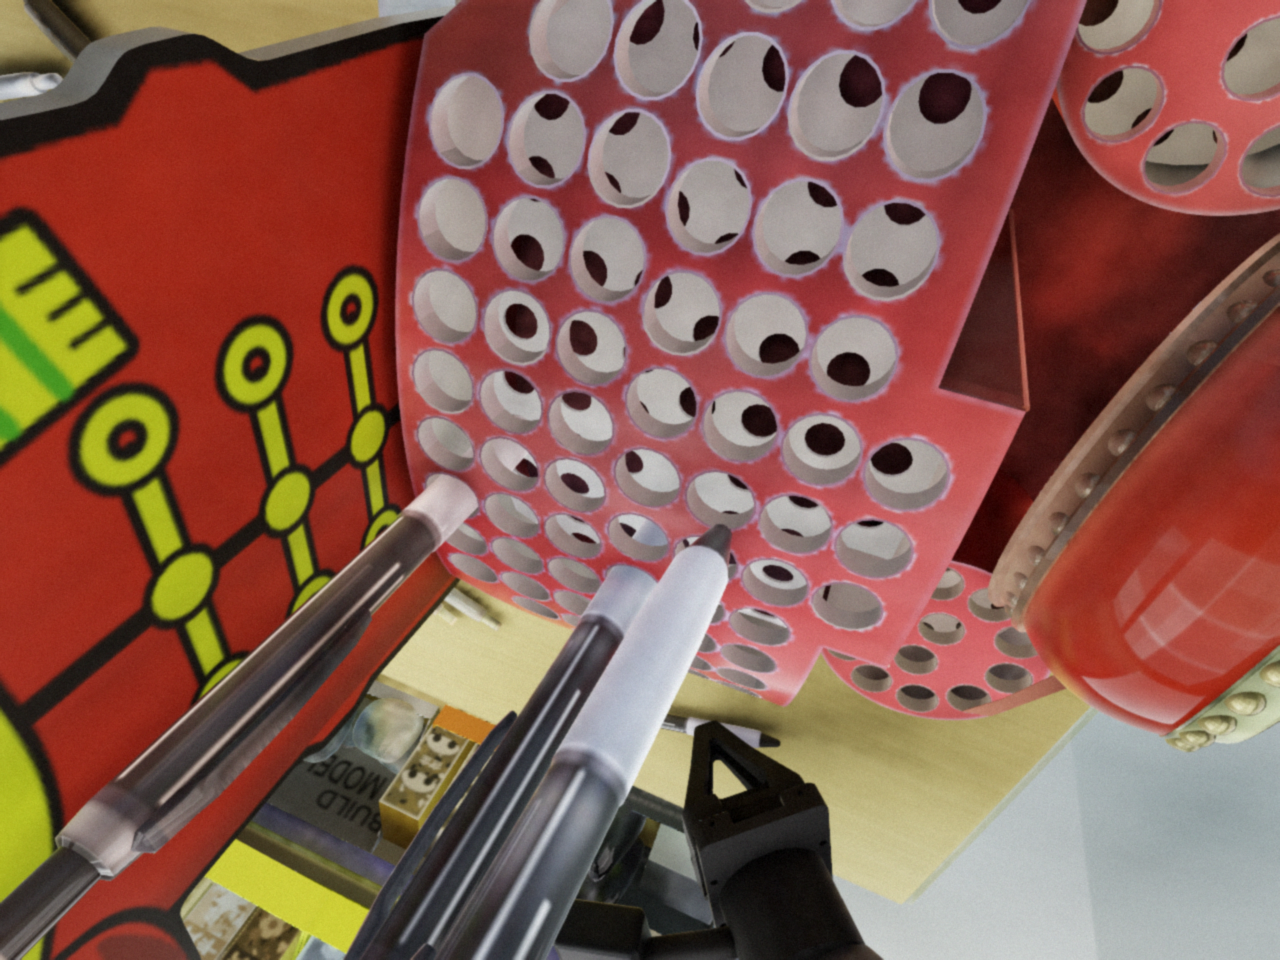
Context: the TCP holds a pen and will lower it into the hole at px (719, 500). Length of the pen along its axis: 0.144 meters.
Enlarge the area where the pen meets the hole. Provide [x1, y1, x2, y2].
[620, 480, 830, 690]
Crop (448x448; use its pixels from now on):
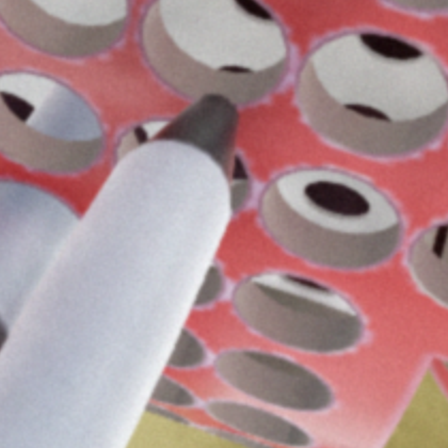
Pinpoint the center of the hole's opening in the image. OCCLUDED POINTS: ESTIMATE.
[212, 44]
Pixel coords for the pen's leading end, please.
[220, 105]
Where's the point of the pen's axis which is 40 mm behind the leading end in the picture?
[46, 427]
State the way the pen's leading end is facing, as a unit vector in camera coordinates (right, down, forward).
[0.38, -0.50, 0.78]
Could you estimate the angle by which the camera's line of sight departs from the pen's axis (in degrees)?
38.6 degrees
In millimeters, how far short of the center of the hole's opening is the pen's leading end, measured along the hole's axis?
2.2 mm
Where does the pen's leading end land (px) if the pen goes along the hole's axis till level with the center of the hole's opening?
[226, 90]
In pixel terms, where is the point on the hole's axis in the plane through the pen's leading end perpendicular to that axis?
[205, 58]
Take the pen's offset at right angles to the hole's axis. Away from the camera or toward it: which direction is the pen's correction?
Toward the camera.
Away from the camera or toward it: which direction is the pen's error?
Away from the camera.
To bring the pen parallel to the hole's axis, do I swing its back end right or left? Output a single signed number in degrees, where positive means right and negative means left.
3.2
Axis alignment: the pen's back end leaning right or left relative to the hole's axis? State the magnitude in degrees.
left, 3.2 degrees
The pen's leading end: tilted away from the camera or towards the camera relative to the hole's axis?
away
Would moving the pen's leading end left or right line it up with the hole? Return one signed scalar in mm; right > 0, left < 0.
-2.8
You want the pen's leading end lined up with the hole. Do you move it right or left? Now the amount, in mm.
left, 2.8 mm
